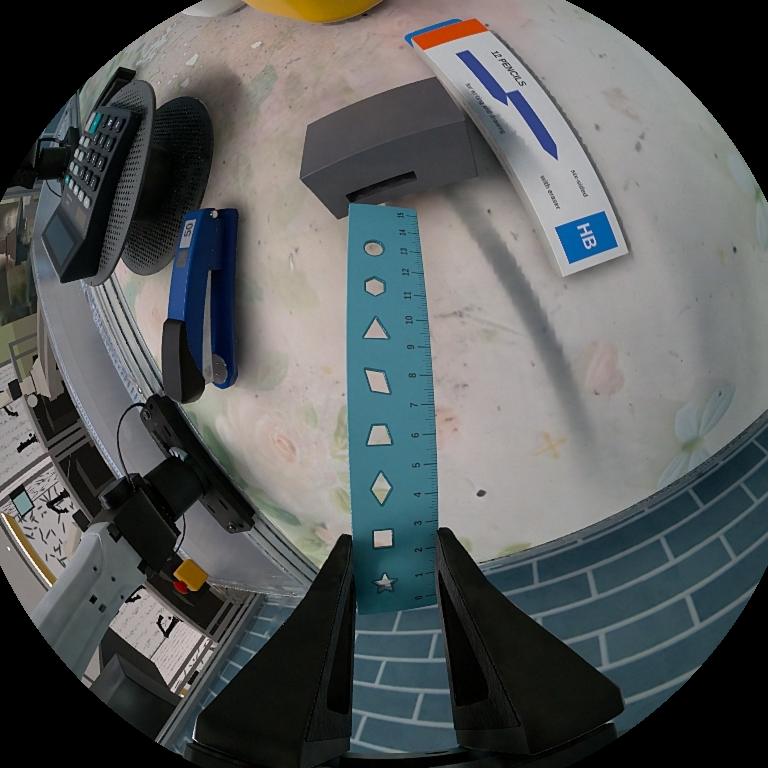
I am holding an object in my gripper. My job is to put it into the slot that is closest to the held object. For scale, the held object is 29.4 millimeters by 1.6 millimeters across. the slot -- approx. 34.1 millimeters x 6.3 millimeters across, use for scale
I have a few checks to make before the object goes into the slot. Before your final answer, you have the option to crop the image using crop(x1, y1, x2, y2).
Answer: crop(210, 90, 600, 480)
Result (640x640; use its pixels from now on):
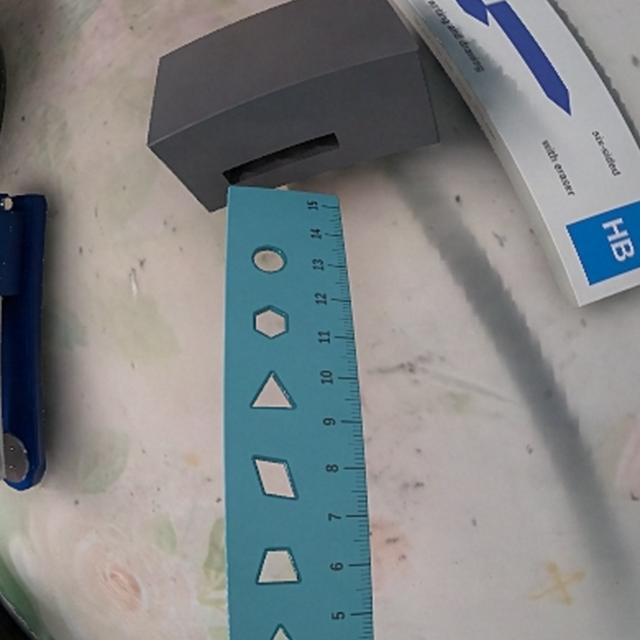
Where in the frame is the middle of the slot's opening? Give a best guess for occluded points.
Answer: [280, 158]
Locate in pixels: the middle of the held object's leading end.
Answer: [284, 191]
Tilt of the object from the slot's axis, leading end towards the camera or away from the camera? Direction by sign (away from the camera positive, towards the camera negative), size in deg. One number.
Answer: -1
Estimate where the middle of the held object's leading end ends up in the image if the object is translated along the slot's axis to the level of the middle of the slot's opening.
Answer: [279, 158]
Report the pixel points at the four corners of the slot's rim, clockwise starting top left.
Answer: [221, 172], [334, 132], [341, 147], [231, 185]
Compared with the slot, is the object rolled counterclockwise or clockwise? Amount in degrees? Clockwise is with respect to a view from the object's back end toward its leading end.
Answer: clockwise, 32°
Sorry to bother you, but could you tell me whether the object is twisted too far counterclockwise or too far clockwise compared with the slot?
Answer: Clockwise
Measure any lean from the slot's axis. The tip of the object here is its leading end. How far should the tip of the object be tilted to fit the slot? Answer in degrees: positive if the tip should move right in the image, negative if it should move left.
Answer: -4°
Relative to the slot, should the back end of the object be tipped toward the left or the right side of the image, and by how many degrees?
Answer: Toward the right side, 4 degrees
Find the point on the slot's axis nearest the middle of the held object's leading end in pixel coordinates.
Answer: [285, 191]
